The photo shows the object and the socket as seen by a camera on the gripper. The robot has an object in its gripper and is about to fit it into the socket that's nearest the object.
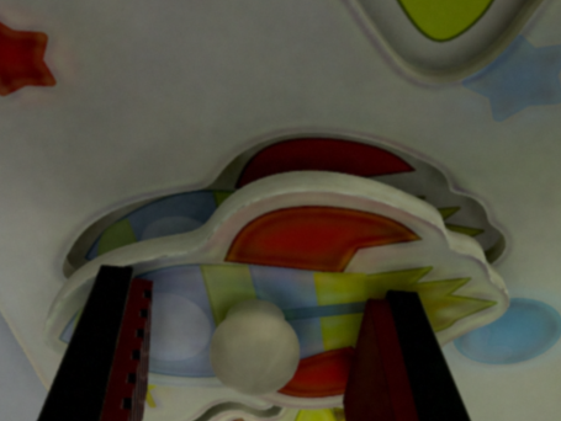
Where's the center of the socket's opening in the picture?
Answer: [282, 254]
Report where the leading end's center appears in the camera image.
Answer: [275, 295]
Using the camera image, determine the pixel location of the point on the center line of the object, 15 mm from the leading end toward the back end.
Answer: [276, 371]
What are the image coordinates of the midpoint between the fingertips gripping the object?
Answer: [253, 350]
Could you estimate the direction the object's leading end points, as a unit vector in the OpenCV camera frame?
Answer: [-0.01, -0.63, 0.78]
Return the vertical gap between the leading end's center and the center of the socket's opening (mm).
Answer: 8.1 mm
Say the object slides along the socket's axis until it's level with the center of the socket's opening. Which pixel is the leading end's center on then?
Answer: [276, 257]
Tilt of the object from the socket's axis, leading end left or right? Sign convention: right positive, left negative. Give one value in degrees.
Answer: -1
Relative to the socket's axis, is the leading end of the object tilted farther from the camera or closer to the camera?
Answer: farther
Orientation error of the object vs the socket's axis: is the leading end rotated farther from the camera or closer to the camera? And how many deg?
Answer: farther, 4°
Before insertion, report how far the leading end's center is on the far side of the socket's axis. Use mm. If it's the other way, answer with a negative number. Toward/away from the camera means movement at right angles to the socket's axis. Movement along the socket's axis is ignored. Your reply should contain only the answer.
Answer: 0.7
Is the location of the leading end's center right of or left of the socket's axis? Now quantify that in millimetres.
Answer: left, 1.0 mm
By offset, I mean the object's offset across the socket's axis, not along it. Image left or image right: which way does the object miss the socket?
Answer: Image left
